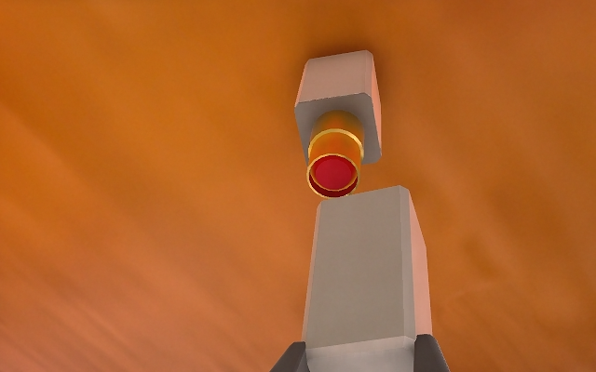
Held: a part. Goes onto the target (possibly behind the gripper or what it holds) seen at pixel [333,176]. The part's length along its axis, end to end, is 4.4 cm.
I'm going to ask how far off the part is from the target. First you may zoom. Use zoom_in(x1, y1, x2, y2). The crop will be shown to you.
zoom_in(190, 62, 500, 372)
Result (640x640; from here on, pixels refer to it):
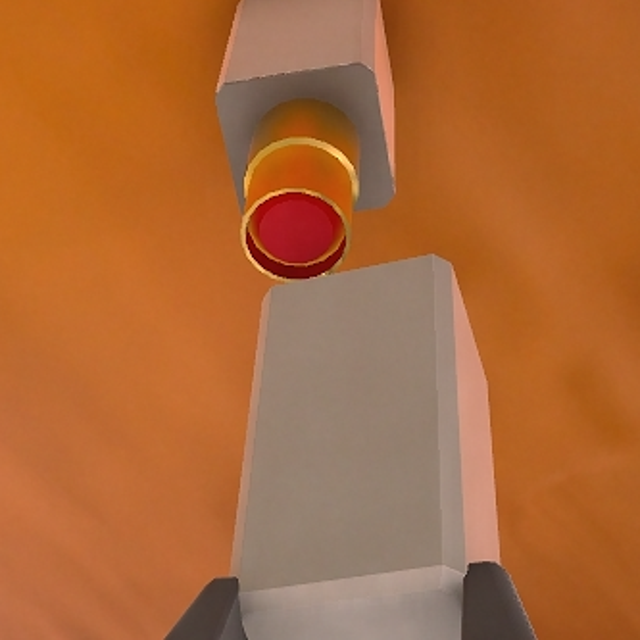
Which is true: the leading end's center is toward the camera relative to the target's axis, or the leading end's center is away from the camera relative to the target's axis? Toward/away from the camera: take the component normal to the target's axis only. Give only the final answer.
away
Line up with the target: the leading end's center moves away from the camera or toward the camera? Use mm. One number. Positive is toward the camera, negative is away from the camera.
+6
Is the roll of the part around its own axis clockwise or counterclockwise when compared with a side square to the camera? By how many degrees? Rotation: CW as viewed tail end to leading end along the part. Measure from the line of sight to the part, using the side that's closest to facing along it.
counterclockwise, 16 degrees
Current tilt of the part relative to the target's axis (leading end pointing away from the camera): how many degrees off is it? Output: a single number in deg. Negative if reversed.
-6
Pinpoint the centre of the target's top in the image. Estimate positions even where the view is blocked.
(295,236)
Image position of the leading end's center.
(376,342)
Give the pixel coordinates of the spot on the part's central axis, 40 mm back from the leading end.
(371,633)
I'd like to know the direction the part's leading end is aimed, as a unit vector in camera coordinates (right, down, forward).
[0.10, -0.61, 0.79]
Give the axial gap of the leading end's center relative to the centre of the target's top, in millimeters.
13 mm
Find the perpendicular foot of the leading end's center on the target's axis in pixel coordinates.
(289,294)
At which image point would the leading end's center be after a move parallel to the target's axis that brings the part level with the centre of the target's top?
(377,282)
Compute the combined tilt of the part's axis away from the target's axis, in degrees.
6 degrees
